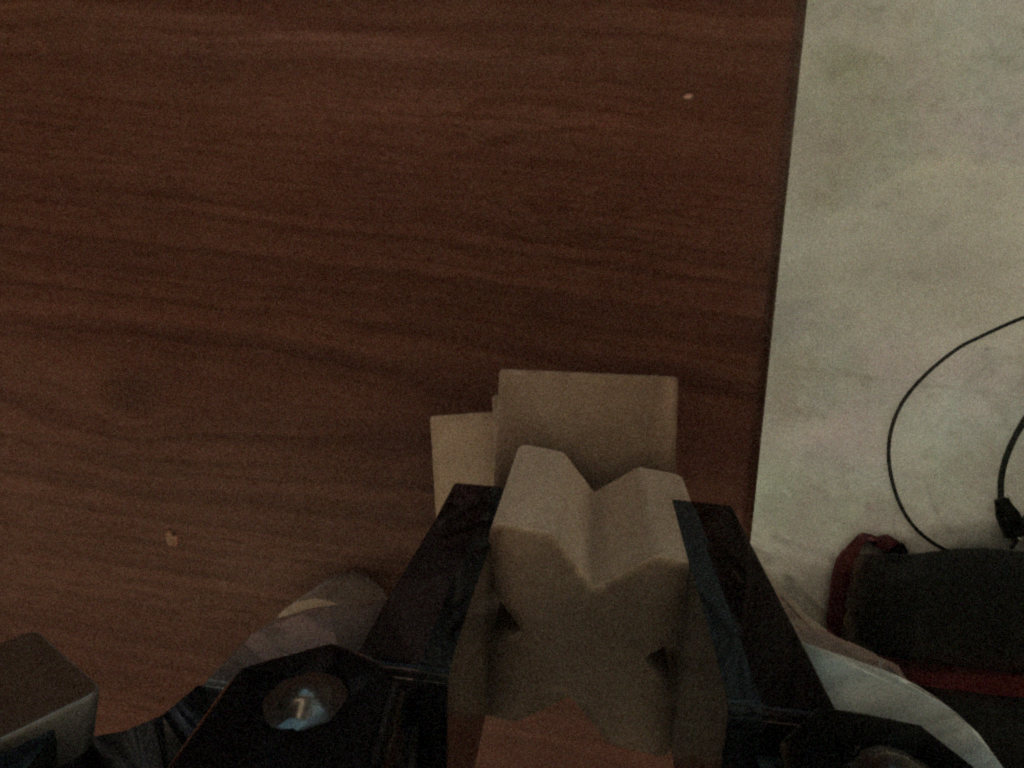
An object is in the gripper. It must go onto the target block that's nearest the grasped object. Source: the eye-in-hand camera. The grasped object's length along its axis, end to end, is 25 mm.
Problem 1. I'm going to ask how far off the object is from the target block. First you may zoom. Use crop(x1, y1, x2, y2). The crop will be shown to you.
crop(320, 240, 790, 710)
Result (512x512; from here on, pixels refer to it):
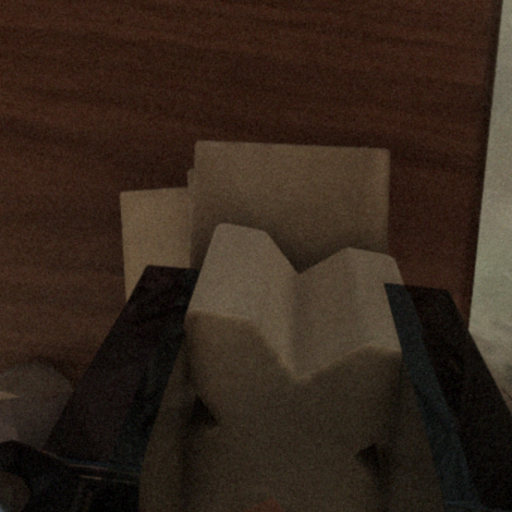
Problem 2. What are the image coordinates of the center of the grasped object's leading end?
(288, 320)
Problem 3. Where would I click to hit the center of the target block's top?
(288, 240)
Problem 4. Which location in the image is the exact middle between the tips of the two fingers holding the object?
(287, 349)
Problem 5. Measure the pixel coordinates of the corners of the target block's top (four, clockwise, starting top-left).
(193, 139), (392, 147), (386, 346), (184, 334)
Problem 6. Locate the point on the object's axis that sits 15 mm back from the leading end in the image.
(286, 383)
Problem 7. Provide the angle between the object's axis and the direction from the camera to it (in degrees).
27.4
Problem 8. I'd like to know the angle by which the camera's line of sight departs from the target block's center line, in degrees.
5.0
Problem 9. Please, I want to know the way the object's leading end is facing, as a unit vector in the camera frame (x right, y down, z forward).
[0.13, -0.24, 0.96]
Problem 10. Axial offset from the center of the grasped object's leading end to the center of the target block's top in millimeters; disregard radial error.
Can't tell exactly when looking along the axis: about 1 to 12 mm. A side view would help.
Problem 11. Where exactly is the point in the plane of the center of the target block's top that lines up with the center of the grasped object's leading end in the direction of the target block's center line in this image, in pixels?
(285, 309)
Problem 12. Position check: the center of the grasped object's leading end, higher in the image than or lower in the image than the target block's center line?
Lower
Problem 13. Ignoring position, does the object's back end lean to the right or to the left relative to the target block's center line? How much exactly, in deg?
3.9 degrees left
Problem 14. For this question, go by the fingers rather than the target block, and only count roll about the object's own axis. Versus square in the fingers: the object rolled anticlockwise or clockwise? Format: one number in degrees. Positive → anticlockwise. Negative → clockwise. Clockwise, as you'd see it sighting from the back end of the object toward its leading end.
-7.1
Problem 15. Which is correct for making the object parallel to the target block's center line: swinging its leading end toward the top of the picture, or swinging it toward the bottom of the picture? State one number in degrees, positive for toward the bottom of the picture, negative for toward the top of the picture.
16.9
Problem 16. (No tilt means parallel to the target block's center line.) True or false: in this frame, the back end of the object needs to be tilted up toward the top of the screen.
True
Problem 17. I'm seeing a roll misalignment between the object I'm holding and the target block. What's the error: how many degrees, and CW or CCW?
8.1° CW
